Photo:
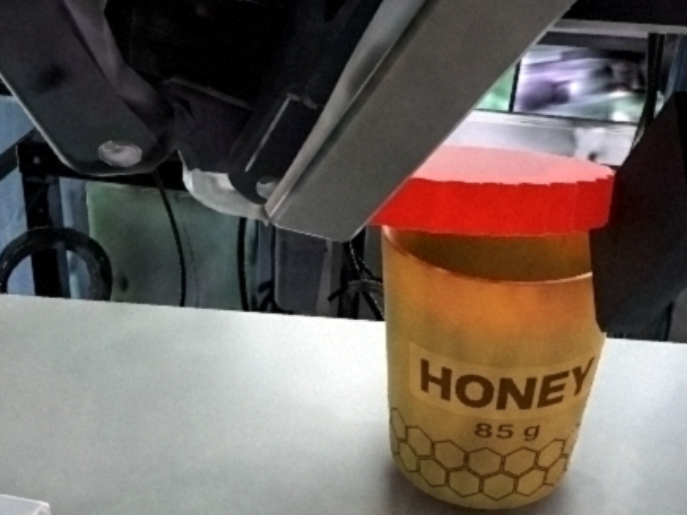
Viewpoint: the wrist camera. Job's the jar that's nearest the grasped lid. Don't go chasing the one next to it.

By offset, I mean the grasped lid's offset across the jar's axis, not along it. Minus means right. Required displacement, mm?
-9.0 mm
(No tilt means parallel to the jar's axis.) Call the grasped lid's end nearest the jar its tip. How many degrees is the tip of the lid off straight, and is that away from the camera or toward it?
15°, toward the camera
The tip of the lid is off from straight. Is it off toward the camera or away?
toward
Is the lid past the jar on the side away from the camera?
No
